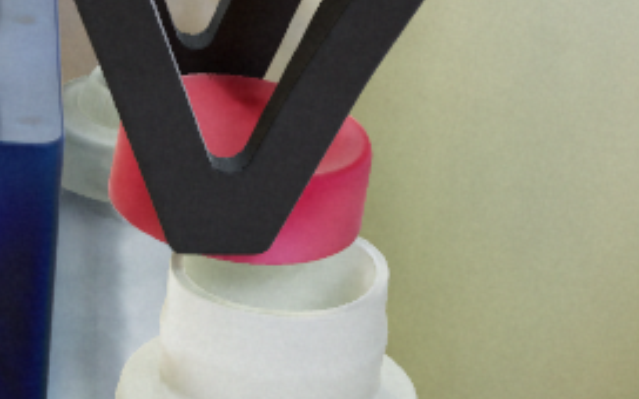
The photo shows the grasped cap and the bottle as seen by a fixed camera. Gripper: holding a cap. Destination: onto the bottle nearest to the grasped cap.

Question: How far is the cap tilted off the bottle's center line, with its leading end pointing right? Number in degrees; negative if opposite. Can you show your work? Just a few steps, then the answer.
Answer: Leading end at (234, 206)
10 mm back along its center line: (245, 146)
If it were straight, that would be at (239, 146)
The difference has a component of 5.5 px right
At about 6.73 px/mm, that's 5.5 / 6.73 = 0.8 mm
Its tail end leans asin(0.8 / 10) = 5° that way, so its leading end points left
So: -5
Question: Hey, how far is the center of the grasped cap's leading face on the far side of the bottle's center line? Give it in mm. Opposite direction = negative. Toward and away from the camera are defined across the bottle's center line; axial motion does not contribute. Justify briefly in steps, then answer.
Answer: Leading end at (234, 206), bottle at (279, 264)
Gap along the axis ≈ 3.5 mm
Pushed straight on, it lands at (232, 227)
Its miss has a component of 32.6 px away from the camera
Scale that way ≈ 3.02 px/mm
Offset = 32.6 / 3.02 = 10.8 mm
So: 10.8
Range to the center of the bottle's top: 63.4 cm
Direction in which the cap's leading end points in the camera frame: [-0.17, 0.90, 0.40]
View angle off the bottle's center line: 63°
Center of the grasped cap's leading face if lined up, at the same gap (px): (281, 243)
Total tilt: 5°
